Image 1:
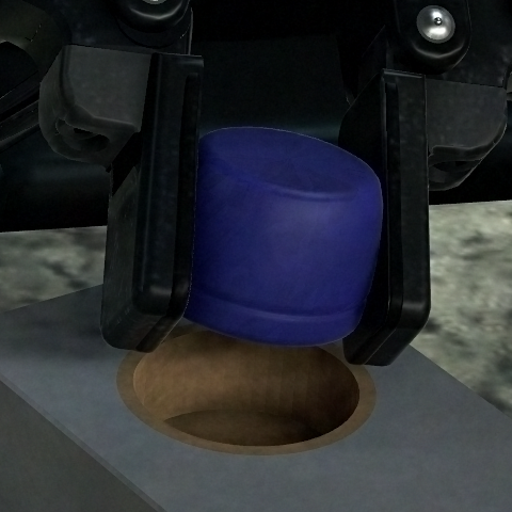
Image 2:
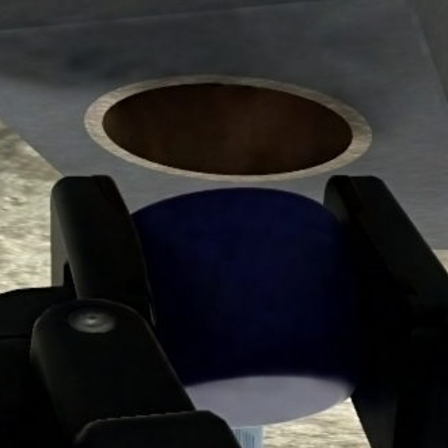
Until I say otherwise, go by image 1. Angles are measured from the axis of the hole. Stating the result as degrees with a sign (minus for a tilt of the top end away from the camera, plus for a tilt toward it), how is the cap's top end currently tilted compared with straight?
-7°
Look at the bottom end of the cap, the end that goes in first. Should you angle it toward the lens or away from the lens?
away
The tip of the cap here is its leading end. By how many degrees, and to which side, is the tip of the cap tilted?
7° to the left
